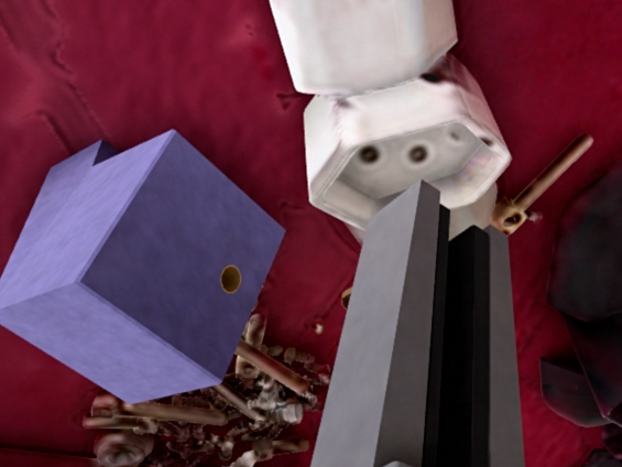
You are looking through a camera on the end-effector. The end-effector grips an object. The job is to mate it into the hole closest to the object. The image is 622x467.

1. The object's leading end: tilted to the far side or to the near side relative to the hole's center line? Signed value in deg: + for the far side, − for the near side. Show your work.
If it were straight, the object would be seen about 50° from end-on
It's seen about 48° from end-on
Its tail end leans 50 - 48 = 2° to the near side, so its leading end points to the far side
=> 2

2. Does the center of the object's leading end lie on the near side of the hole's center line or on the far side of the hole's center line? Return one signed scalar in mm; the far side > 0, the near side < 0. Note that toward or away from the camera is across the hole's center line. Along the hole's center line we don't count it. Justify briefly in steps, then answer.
Leading end at x=345, y=302, hole at x=230, y=279
Gap along the axis ≈ 19.1 mm
Pushed straight in, it lands at x=267, y=323
Its miss has a component of 25.9 px to the far side
Scale that way ≈ 4.21 px/mm
Offset = 25.9 / 4.21 = 6.2 mm
=> 6.2
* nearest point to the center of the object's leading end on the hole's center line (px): x=309, y=254
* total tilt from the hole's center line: 11°
